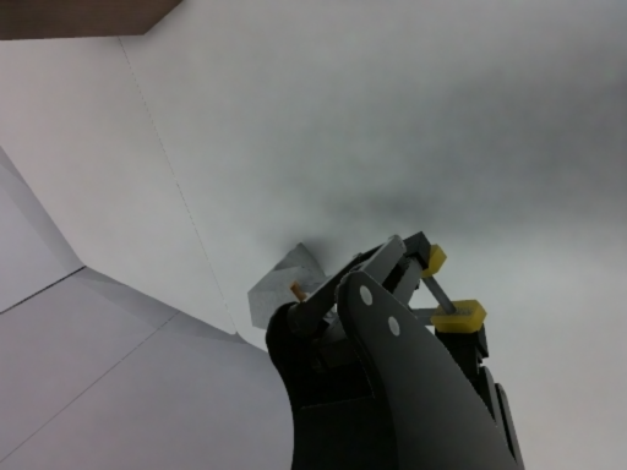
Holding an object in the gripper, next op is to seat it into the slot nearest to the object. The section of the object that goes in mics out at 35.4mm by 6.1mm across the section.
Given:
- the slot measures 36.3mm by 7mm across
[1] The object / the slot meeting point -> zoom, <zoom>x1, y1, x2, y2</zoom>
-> <zoom>270, 180, 480, 390</zoom>
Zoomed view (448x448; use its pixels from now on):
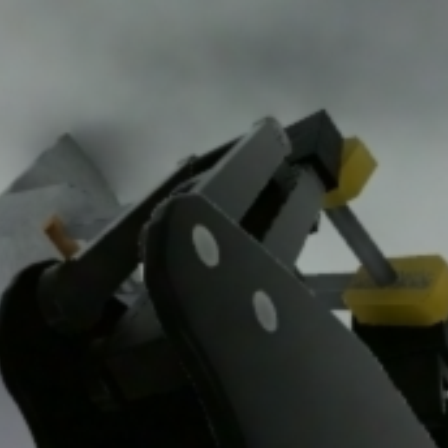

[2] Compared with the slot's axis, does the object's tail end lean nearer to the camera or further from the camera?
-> Nearer

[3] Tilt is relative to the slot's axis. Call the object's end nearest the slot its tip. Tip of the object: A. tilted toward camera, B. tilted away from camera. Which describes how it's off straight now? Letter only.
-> B

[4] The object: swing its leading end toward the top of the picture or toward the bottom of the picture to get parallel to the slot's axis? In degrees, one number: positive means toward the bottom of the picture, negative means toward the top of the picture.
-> -3.5

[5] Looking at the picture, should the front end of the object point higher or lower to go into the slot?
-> higher

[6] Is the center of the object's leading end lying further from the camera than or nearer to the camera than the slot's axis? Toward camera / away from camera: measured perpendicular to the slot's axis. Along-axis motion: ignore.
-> Further
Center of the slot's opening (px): (80, 264)
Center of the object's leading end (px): (90, 263)
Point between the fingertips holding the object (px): (348, 229)
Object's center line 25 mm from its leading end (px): (127, 259)
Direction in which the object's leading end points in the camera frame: [-0.48, 0.25, 0.84]
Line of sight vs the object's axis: 28.7°
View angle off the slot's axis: 30.0°
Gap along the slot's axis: 2.8 mm
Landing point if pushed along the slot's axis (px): (85, 263)
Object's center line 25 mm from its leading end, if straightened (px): (130, 264)
